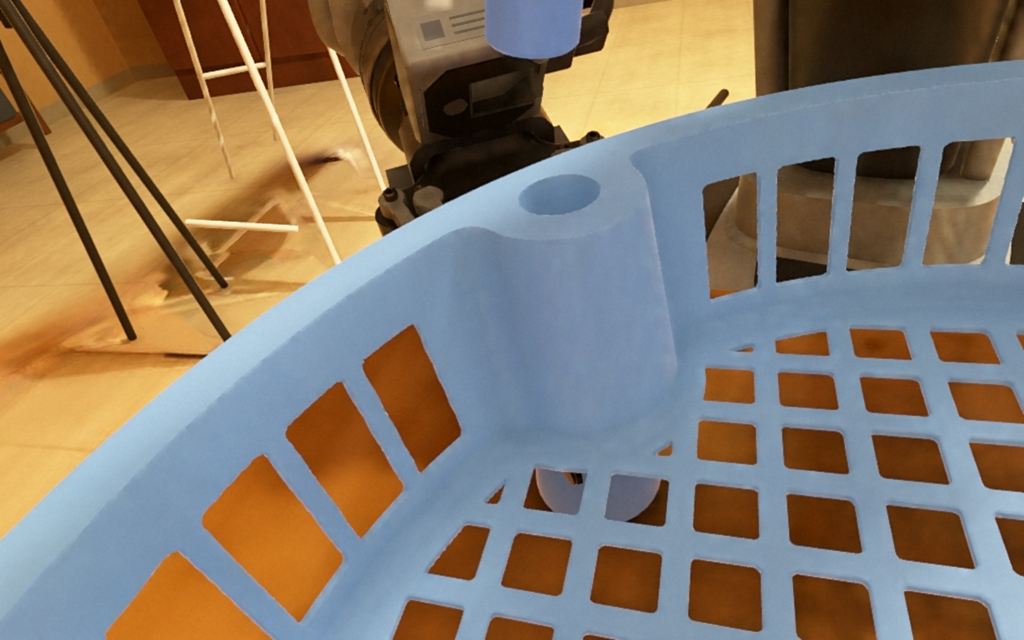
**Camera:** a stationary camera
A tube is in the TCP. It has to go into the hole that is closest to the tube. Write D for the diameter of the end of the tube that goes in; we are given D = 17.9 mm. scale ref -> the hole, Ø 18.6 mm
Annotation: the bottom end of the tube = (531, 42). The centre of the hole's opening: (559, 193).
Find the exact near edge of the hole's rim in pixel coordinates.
(562, 214)
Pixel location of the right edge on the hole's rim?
(600, 187)
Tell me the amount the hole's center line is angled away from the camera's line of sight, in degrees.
62 degrees
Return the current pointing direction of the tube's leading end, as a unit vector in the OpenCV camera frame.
[-0.03, 0.72, 0.69]
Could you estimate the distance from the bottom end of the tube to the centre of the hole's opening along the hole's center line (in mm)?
33.6 mm
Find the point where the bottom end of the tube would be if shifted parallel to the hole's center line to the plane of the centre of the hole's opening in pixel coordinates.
(554, 199)
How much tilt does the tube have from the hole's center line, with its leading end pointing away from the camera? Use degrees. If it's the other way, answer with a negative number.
5
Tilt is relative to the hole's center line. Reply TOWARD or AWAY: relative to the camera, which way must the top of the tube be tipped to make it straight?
AWAY
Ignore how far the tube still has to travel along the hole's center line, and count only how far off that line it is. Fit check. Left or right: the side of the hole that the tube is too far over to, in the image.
Left
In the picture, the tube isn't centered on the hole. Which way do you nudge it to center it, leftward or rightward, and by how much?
Rightward, 1.2 mm
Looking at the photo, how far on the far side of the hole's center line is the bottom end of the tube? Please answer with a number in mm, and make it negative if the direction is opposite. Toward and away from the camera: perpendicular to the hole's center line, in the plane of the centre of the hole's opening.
-2.2
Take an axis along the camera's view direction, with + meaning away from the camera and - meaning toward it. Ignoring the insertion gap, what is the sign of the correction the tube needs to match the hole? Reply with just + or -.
+
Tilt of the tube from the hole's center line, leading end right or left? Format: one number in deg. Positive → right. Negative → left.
-11
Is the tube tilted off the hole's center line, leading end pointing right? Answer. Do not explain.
No
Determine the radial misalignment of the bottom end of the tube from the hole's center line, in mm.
2.5 mm
